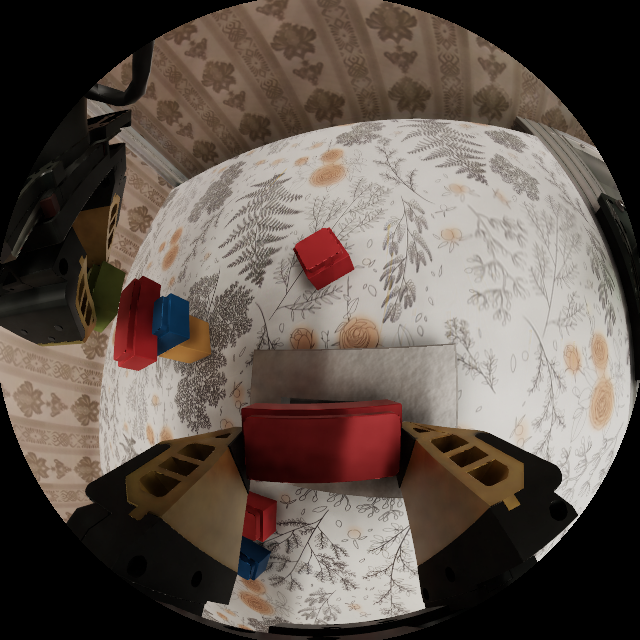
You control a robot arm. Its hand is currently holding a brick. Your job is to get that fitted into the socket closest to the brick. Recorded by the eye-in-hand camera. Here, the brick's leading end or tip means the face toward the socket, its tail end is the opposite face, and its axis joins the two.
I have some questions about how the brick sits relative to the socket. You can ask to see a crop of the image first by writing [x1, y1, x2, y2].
[220, 270, 460, 510]
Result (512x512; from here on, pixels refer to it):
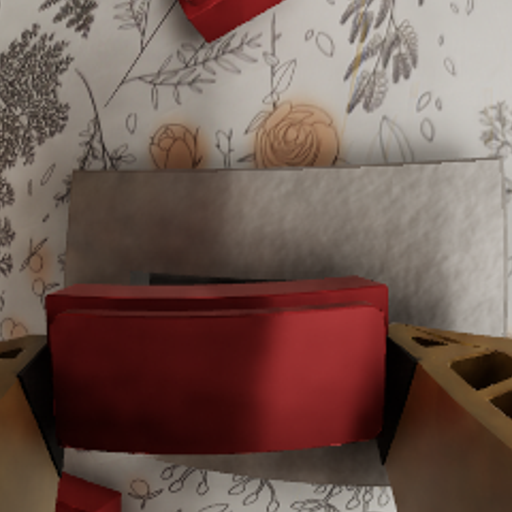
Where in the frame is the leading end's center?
(218, 353)
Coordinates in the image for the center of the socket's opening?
(242, 342)
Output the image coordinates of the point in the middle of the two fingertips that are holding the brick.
(218, 359)
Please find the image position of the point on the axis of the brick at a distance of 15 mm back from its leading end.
(219, 373)
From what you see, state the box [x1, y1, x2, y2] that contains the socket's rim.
[125, 270, 376, 411]
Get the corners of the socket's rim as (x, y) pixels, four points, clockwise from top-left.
(129, 270), (376, 280), (369, 411), (125, 384)
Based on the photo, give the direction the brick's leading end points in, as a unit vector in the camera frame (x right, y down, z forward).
[0.00, 0.25, 0.97]
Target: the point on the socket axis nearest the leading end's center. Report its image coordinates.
(222, 354)
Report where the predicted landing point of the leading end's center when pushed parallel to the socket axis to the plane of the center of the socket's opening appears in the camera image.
(238, 341)
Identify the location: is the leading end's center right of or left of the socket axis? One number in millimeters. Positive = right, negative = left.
-1
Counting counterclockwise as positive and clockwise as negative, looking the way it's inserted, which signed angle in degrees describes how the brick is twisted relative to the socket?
3.5°
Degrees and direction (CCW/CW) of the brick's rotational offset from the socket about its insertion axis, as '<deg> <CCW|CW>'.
3.5 CCW
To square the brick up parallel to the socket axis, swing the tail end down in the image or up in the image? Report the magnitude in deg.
3.7° up
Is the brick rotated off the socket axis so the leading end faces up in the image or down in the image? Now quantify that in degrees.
3.7° up
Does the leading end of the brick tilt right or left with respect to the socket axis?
left
